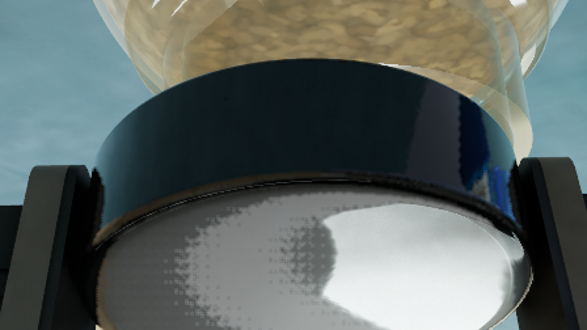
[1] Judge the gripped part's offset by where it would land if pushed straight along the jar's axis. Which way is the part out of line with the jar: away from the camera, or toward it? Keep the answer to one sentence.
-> It is out of line toward the camera.
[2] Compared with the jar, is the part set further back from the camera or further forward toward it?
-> Further forward
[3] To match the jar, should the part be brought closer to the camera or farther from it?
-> Farther
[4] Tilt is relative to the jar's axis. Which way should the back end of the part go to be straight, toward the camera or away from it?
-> Away from the camera, by 9°.
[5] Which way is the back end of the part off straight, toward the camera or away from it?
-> Toward the camera, by 9°.
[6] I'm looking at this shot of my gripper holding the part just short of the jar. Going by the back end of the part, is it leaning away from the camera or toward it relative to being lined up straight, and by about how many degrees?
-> Toward the camera, 9°
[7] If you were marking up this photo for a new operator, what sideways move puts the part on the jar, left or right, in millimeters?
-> Right, 7 mm
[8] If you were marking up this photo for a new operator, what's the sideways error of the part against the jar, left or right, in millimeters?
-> Left, 7 mm
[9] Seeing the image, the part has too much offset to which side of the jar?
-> The left
